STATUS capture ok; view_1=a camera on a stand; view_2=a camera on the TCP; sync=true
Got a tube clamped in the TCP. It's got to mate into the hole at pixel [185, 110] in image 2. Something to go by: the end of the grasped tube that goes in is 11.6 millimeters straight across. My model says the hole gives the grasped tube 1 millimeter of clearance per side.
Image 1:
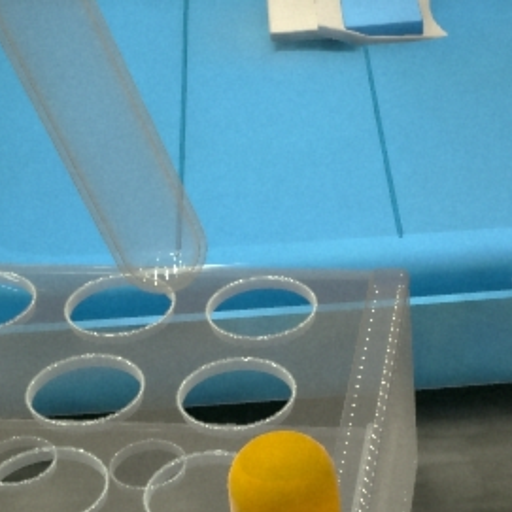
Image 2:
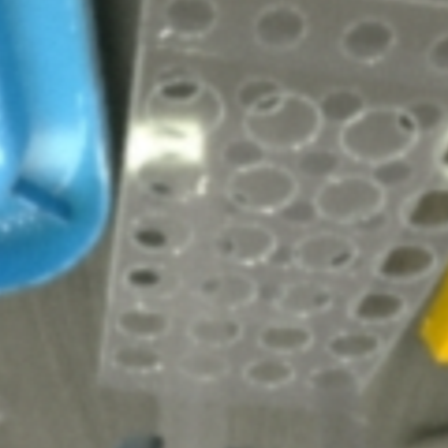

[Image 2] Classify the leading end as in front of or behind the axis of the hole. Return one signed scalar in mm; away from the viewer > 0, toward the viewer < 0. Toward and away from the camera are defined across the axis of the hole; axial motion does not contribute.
9.8

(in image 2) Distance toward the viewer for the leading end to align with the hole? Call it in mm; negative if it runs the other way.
9.8

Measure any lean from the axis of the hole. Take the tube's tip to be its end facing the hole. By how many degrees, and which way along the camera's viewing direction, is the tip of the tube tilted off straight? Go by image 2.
16° toward the camera

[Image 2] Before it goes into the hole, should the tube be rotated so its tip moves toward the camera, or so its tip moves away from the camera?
It should be rotated so its tip moves away from the camera.

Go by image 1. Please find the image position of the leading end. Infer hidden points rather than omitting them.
(178, 283)

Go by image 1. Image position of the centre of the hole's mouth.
(261, 305)

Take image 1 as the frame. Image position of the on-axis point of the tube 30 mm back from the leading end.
(78, 81)

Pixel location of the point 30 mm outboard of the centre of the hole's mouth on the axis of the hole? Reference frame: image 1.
(237, 97)

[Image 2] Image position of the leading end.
(197, 171)

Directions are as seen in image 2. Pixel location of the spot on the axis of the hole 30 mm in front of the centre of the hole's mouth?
(177, 238)

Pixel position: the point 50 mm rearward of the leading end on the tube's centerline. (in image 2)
(192, 432)

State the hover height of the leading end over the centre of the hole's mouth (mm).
5.9 mm

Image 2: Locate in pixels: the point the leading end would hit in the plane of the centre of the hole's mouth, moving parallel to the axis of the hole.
(198, 149)

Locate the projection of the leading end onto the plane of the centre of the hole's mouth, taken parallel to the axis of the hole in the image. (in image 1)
(184, 321)

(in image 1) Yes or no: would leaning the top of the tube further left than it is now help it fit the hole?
no

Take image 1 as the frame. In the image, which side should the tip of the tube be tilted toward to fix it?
Left

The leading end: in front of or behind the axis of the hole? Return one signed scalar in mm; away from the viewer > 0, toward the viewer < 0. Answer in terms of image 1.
-1.5

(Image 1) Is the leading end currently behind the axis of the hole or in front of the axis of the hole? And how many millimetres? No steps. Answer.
In front, 1.5 mm

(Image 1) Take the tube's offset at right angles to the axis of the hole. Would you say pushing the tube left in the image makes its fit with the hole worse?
Yes

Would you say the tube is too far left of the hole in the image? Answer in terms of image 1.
Yes
